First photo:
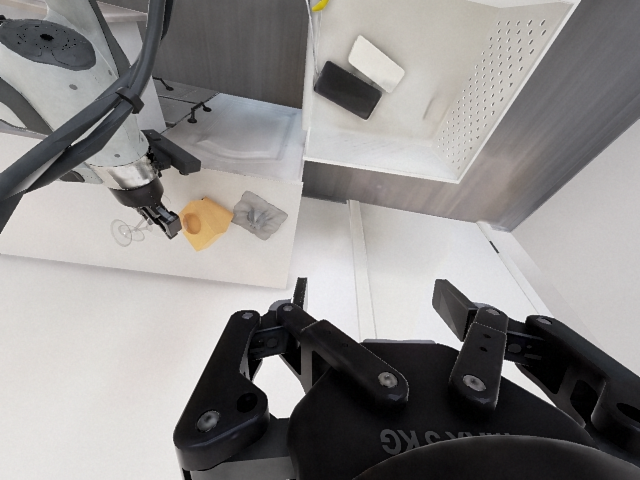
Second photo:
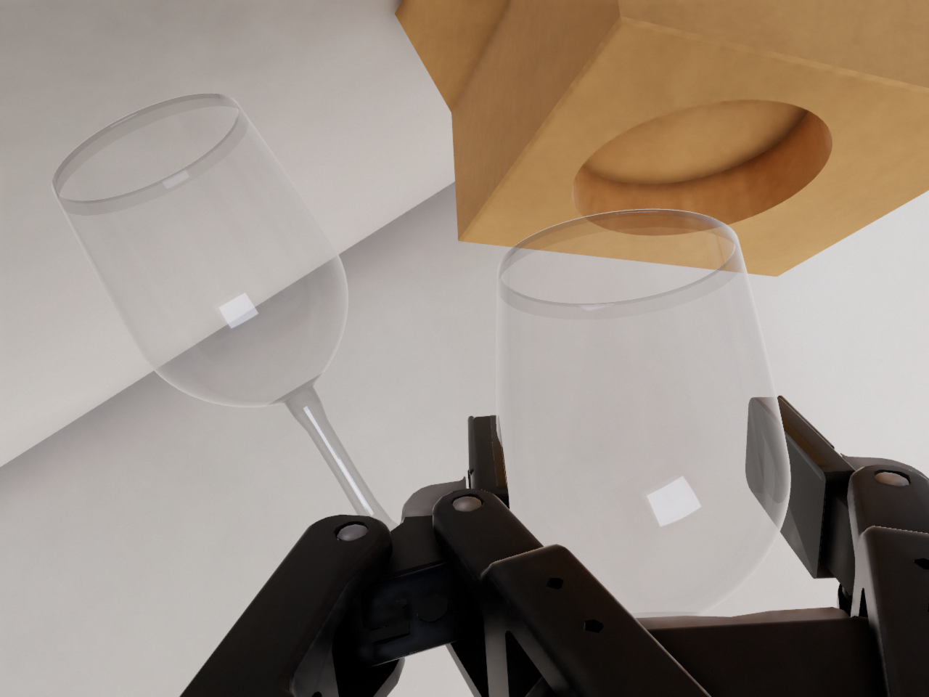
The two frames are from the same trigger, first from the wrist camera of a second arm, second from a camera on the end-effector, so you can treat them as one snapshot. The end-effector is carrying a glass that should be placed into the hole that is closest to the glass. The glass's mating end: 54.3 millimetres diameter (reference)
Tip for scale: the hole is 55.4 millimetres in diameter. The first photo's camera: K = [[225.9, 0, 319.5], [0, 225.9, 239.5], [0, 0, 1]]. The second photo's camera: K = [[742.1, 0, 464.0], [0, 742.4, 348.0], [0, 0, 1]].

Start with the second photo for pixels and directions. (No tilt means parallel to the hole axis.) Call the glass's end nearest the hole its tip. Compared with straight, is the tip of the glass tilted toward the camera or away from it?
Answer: The tip is tilted 2° toward the camera.
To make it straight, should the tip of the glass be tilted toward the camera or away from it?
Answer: The tip should be tilted 2° away from the camera.
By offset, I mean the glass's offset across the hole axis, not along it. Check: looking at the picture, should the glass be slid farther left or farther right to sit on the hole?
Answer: Farther right
